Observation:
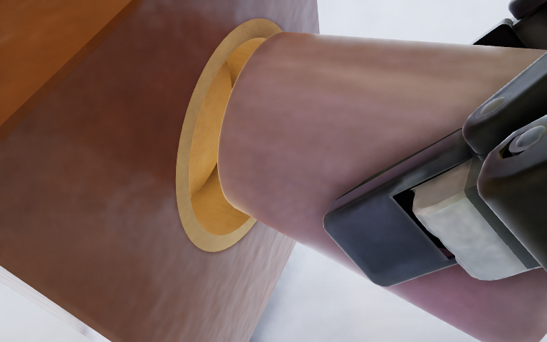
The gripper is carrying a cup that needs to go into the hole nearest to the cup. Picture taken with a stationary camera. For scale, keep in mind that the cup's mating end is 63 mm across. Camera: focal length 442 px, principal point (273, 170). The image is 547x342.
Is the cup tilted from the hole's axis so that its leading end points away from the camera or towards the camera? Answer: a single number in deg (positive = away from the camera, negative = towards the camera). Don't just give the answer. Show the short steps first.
If it were straight, the cup would be seen about 65° from end-on
It's seen about 67° from end-on
Its tail end leans 67 - 65 = 2° away from the camera, so its leading end points towards the camera
Answer: -2

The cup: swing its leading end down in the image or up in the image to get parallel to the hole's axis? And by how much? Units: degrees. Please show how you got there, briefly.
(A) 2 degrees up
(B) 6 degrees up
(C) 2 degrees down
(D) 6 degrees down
Leading end at (262, 122)
30 mm back along its center line: (352, 149)
If it were straight, that would be at (352, 145)
The difference has a component of 4.2 px down in the image
At about 3.41 px/mm, that's 4.2 / 3.41 = 1.2 mm
Its tail end leans asin(1.2 / 30) = 2° that way, so its leading end points up in the image
Answer: C

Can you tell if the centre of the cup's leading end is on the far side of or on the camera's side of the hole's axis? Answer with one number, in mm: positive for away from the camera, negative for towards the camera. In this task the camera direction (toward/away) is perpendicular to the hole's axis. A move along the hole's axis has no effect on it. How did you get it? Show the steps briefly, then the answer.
Leading end at (262, 122), hole at (248, 140)
Gap along the axis ≈ 2.8 mm
Pushed straight in, it lands at (254, 120)
Its miss has a component of 1.4 px away from the camera
Scale that way ≈ 1.36 px/mm
Offset = 1.4 / 1.36 = 1.0 mm
Answer: 1.0

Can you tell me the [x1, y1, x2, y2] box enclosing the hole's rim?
[188, 38, 290, 235]

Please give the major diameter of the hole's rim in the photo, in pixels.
203 px

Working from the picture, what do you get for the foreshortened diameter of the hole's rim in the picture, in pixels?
91 px

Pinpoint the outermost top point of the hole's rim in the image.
(273, 41)

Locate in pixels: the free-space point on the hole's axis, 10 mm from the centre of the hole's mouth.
(276, 147)

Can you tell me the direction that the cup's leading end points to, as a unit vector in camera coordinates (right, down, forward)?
[-0.89, -0.30, 0.34]

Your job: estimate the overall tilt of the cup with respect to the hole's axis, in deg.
3 degrees
